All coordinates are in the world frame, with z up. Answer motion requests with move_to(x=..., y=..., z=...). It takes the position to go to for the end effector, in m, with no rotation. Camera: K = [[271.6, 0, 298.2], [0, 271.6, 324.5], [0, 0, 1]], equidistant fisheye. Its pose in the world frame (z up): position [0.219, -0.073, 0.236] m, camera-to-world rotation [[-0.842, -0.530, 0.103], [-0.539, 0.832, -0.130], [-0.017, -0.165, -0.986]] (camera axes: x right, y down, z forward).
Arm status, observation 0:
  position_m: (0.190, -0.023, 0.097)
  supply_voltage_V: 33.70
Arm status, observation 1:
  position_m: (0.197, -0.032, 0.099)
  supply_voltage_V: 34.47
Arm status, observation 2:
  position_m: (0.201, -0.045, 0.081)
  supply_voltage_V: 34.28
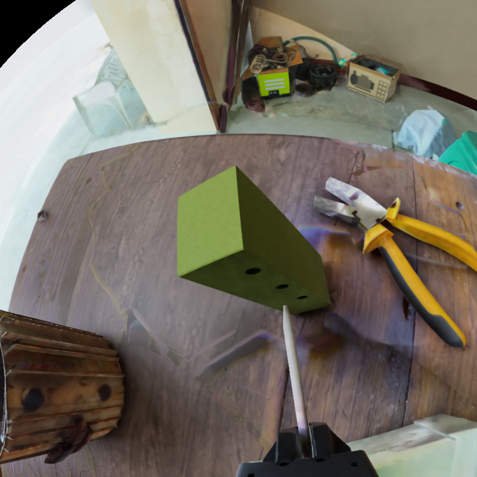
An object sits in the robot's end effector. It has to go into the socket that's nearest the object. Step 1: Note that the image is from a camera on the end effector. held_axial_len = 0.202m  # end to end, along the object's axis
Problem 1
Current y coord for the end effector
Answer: -0.045 m
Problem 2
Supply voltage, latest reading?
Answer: 34.28 V
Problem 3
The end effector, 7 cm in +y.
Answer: move_to(x=0.201, y=0.025, z=0.081)
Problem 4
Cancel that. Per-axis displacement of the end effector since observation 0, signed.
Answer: (0.011, -0.022, -0.016)
